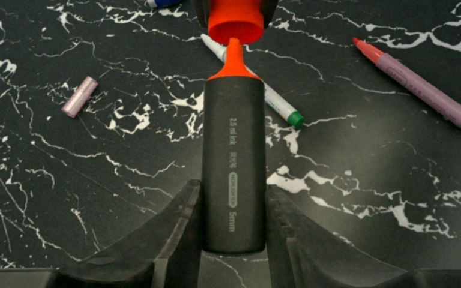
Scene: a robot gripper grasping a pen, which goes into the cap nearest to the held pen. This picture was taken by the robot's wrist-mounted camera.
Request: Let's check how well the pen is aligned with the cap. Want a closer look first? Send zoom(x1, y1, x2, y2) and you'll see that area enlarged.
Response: zoom(180, 0, 280, 100)
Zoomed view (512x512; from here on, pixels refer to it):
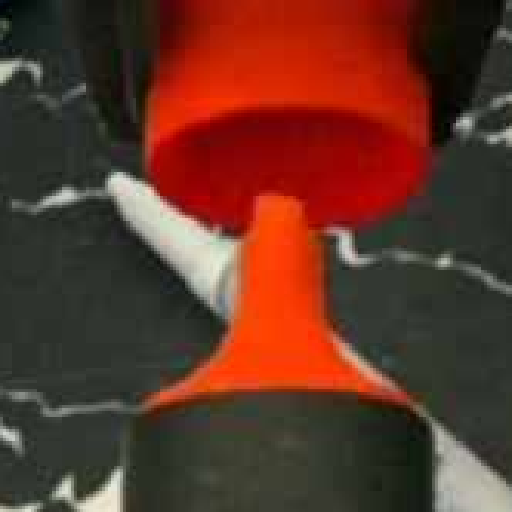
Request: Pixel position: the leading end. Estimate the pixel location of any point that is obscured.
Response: x=278, y=193
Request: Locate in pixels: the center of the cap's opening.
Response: x=285, y=170
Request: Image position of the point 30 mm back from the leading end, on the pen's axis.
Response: x=277, y=466
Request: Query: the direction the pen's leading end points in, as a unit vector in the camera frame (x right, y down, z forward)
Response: [0.01, -0.92, 0.39]
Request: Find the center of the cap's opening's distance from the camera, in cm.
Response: 18.5 cm
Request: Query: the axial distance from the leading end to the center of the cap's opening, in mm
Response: 3 mm
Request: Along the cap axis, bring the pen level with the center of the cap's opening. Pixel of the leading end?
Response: x=279, y=171
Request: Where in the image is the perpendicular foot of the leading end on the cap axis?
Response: x=284, y=193
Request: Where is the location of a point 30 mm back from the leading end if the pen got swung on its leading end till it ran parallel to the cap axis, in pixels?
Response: x=271, y=450
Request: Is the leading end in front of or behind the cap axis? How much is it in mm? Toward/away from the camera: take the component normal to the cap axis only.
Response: 0 mm
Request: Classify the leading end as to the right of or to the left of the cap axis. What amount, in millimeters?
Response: left, 1 mm
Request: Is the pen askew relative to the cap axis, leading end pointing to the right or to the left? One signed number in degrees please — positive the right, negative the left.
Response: -1.1
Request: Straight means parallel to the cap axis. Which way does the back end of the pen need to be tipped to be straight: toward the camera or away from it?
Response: The back end needs to be tipped toward the camera.
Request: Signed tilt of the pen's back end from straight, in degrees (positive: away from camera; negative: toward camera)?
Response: +4.6°
